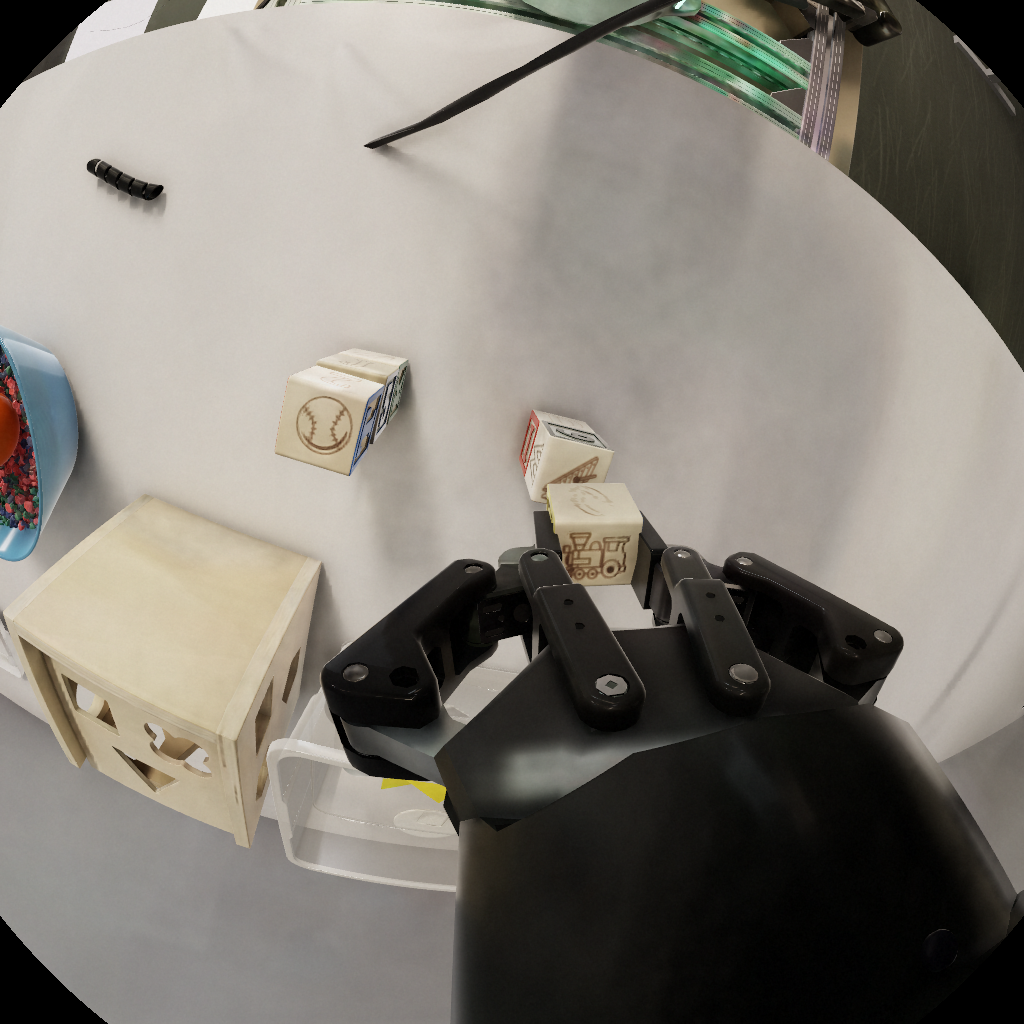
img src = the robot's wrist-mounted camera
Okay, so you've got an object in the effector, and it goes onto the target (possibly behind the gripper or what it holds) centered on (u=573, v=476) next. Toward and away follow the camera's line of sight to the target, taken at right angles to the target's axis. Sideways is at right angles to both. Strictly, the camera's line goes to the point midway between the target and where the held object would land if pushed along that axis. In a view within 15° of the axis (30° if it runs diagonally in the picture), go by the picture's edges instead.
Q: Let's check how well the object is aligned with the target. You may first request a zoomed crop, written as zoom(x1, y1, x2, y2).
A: zoom(430, 400, 630, 600)
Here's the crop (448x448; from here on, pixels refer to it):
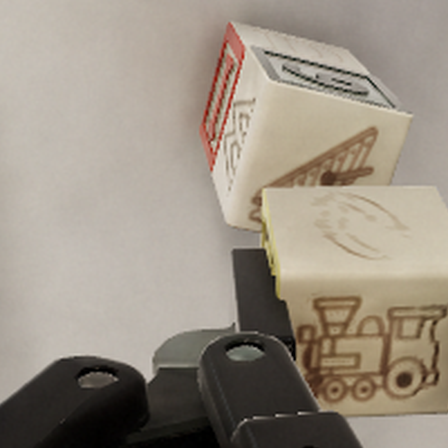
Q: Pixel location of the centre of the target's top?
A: (321, 171)
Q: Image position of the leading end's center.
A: (344, 255)
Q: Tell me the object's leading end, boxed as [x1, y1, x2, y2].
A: [257, 182, 434, 324]
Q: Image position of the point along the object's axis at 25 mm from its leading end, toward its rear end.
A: (368, 334)
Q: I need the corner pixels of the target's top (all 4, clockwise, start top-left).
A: (269, 78), (416, 115), (367, 257), (225, 227)
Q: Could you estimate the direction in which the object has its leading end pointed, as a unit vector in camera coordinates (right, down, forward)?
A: [-0.02, -0.49, 0.87]
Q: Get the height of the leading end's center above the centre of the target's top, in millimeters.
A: 22 mm
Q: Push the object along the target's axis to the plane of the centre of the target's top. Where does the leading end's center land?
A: (319, 207)
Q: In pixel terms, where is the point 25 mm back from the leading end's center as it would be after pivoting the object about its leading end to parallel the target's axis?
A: (379, 324)
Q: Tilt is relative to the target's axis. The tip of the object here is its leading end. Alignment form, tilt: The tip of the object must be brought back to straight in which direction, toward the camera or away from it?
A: The tip must be brought back 2° away from the camera.
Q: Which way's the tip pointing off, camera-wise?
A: Toward the camera.
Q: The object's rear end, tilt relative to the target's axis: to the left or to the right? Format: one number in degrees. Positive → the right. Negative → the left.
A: -5
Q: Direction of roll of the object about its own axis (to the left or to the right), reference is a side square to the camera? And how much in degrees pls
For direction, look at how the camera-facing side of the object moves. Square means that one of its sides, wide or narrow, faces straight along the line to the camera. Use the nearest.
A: right, 19°
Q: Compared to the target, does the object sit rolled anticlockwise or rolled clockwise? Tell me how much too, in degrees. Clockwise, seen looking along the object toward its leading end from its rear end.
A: anticlockwise, 15°
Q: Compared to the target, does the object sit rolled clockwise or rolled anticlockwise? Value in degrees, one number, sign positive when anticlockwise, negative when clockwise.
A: 15
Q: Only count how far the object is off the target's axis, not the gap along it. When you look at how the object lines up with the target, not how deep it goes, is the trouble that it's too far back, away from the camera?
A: Yes
